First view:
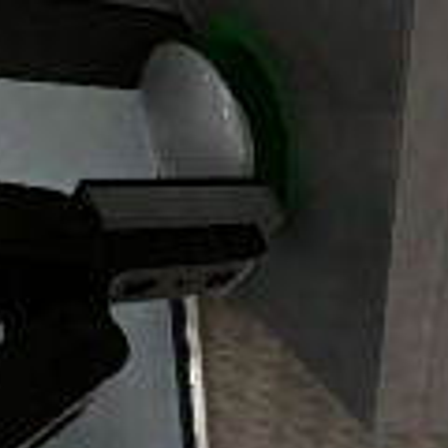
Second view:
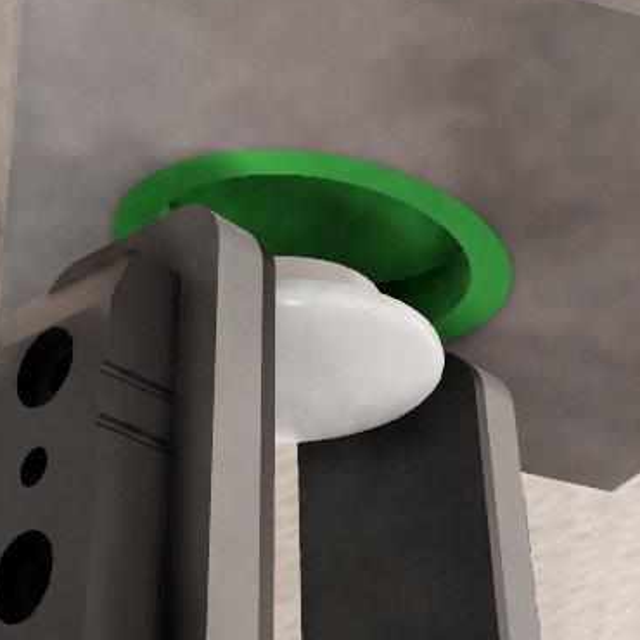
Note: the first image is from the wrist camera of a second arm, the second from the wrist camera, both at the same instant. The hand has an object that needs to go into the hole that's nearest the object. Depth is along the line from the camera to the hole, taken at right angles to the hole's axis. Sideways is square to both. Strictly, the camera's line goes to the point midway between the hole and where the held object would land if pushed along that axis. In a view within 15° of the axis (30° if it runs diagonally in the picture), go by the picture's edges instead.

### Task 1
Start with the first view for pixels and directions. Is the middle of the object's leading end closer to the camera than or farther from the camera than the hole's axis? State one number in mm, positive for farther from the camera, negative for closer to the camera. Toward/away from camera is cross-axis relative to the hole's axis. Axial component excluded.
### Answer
+2.3
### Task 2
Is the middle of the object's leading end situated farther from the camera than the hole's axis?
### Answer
yes
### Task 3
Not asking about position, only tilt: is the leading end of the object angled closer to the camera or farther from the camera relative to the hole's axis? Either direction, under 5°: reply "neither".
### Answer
farther
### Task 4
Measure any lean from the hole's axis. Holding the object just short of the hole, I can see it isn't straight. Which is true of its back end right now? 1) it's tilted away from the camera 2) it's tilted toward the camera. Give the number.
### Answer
2
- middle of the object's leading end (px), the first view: (221, 136)
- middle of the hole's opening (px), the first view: (247, 131)
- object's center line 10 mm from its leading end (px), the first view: (174, 134)
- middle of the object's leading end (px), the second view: (281, 309)
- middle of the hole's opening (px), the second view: (308, 264)
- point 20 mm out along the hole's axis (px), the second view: (278, 461)
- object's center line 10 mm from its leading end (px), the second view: (283, 405)
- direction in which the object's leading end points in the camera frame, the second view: [-0.01, -0.84, 0.55]
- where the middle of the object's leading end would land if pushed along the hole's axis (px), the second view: (288, 269)
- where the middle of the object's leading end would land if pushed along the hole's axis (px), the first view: (243, 137)
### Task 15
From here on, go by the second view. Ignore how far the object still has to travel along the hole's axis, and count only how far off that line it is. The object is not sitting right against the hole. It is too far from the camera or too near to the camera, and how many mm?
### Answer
Too far from the camera, by 1.6 mm.
